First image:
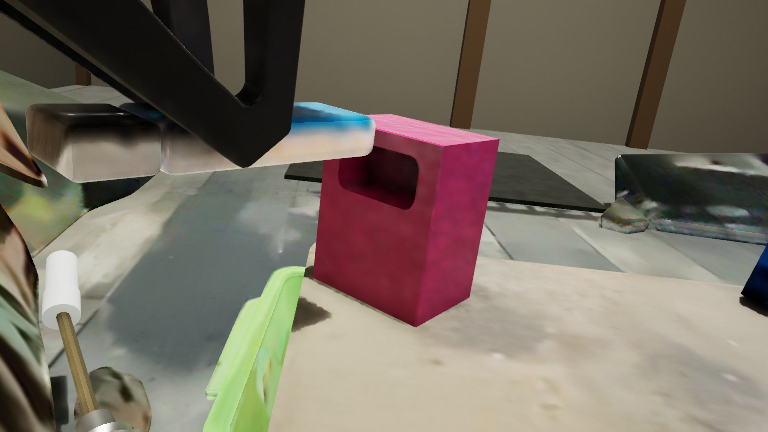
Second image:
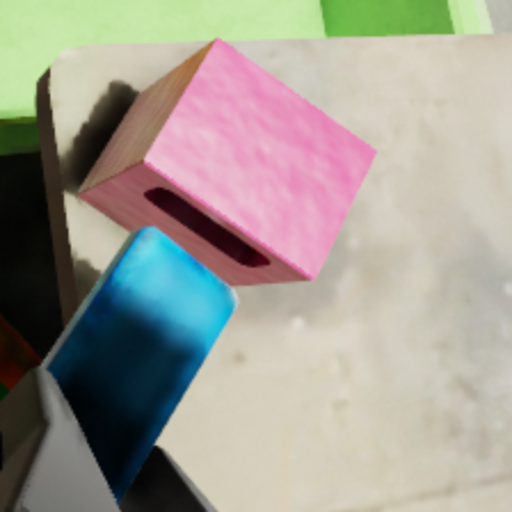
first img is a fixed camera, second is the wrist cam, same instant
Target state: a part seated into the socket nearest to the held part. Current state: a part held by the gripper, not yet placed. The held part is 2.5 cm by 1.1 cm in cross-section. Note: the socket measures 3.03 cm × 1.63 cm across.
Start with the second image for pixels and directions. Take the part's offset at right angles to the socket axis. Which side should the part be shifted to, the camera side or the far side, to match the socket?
The far side, 14.1 mm.
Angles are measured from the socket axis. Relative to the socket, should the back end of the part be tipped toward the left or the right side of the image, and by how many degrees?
Toward the right side, 4 degrees
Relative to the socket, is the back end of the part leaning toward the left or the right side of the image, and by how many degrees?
Toward the left side, 4 degrees
